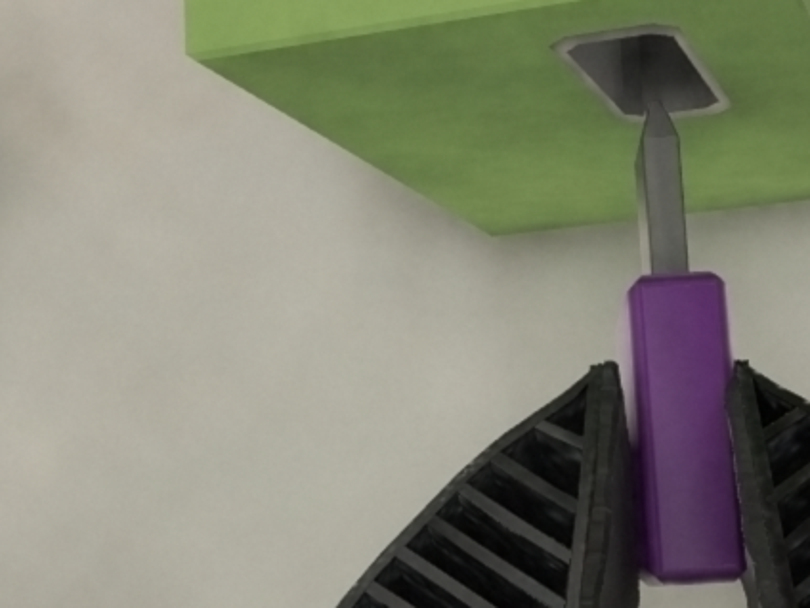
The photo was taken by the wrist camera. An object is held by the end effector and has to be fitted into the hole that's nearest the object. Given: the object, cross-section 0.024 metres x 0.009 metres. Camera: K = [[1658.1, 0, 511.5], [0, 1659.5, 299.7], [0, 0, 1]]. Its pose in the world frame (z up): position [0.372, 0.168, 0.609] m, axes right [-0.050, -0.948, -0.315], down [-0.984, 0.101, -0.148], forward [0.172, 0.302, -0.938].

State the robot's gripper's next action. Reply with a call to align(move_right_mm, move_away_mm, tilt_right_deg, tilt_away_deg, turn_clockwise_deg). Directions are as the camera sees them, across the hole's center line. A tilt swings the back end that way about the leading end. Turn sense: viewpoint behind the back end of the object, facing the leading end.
align(-0.3, -5.6, 0, 0, -17)
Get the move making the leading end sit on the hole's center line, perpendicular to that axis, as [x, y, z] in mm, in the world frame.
[0.0, -0.9, 5.5]
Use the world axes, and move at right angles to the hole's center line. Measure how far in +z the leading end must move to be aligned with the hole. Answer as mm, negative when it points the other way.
5.5
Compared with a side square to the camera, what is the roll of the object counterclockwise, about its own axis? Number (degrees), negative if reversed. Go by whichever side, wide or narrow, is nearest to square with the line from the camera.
-5.2
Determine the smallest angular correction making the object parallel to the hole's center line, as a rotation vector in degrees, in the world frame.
[0, 0, 0]
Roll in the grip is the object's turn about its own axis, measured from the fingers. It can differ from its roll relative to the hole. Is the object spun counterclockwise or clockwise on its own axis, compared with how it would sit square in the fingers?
clockwise
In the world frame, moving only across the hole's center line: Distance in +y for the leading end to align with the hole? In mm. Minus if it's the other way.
-0.9
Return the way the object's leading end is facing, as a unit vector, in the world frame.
[1.00, 0.01, 0.00]
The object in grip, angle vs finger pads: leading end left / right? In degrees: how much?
left, 0.7°
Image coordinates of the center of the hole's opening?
[647, 78]
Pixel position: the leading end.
[653, 110]
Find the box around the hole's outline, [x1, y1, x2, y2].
[561, 30, 722, 118]
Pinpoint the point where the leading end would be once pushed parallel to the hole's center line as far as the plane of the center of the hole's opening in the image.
[652, 95]
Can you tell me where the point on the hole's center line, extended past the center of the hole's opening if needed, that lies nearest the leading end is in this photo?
[648, 94]
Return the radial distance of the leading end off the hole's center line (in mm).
5.6 mm
